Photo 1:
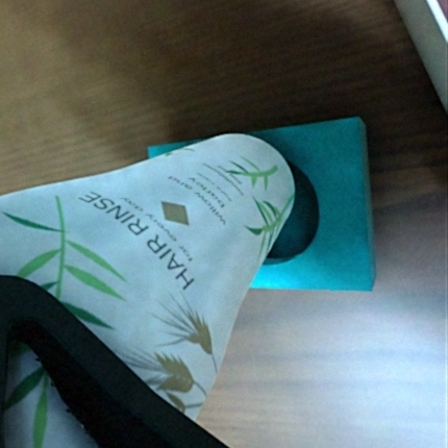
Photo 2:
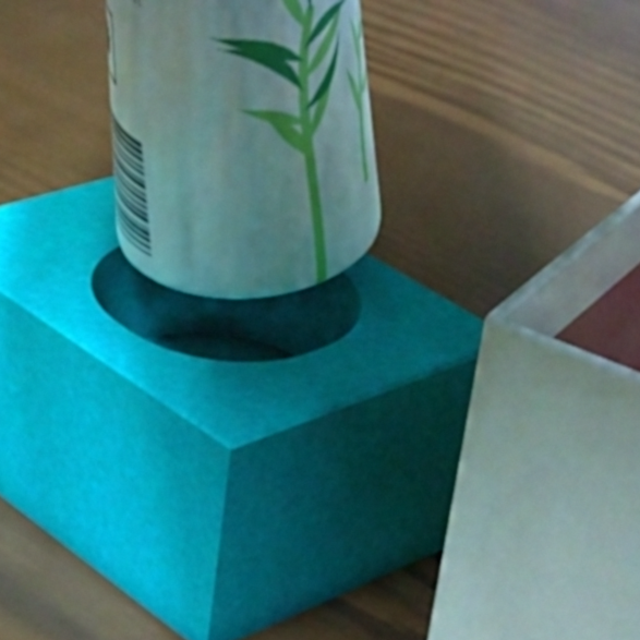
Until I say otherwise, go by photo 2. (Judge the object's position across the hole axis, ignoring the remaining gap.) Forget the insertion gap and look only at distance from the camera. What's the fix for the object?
Move it toward the camera.
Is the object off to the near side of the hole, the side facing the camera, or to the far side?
far
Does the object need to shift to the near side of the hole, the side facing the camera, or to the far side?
near
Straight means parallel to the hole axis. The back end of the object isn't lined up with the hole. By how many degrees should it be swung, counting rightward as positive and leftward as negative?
+9°
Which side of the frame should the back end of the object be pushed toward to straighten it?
Right
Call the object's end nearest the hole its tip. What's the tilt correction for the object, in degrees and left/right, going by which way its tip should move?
9° left
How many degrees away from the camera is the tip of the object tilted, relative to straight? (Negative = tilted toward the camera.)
7°
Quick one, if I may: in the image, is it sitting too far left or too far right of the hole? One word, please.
right
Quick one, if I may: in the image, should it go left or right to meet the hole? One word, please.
left
